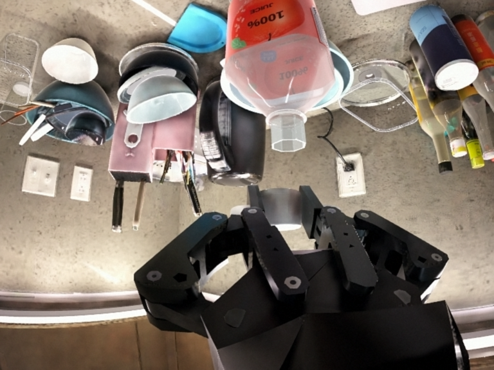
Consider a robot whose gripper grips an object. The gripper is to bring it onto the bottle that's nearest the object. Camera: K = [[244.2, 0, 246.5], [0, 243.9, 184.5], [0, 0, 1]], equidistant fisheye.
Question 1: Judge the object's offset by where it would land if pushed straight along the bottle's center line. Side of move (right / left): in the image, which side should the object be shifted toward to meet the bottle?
Right

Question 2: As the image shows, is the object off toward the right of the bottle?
No

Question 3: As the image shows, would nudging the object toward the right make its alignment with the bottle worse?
No

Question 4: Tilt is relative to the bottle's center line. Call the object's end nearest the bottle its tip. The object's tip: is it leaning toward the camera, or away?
away

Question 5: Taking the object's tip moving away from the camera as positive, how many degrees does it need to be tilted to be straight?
-5°

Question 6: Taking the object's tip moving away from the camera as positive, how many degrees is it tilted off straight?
5°

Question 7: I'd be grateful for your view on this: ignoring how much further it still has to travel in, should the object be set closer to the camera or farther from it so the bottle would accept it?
farther

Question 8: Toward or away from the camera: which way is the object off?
Toward the camera
